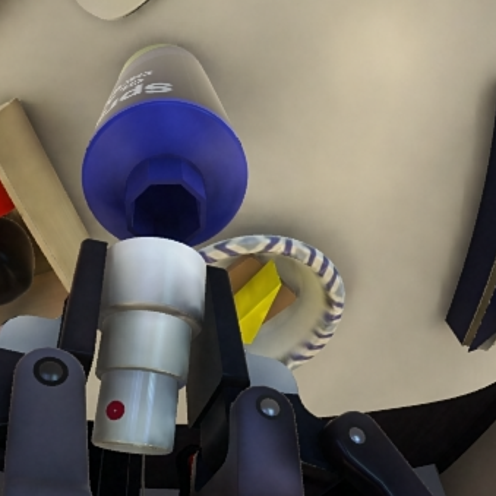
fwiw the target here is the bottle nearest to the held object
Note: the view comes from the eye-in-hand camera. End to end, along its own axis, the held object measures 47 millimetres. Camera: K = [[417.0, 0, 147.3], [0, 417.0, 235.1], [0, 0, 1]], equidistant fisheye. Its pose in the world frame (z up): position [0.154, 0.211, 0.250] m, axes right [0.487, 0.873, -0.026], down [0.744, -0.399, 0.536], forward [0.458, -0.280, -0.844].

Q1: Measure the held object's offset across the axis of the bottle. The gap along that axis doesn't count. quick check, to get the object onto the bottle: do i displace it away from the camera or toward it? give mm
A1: toward the camera, 11.3 mm
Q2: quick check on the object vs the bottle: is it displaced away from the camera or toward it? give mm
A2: away from the camera, 11.3 mm
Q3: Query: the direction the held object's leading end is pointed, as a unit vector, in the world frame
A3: [-0.29, 0.25, -0.92]
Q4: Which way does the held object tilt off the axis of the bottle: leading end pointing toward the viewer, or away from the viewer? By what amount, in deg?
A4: 22° toward
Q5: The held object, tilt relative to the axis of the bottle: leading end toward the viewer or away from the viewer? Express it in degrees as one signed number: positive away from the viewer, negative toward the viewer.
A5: -22
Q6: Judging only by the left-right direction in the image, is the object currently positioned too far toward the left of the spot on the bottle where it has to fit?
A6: Yes
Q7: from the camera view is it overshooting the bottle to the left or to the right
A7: to the left
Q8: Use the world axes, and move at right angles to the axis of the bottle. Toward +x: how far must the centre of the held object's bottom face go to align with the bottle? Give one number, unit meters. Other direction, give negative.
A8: -0.0085
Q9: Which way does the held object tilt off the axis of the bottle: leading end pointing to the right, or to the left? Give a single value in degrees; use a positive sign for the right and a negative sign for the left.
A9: 5
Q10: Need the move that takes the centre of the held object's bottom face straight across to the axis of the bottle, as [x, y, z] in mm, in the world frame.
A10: [-8.5, 8.1, 0.0]
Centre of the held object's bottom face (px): [154, 266]
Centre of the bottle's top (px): [166, 215]
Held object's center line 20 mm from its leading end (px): [146, 337]
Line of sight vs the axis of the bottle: 30°
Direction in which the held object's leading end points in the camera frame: [0.10, -0.81, 0.58]
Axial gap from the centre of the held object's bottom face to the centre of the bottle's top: 0.0067 m
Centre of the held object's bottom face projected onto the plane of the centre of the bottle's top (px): [154, 251]
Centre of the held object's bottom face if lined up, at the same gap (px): [166, 229]
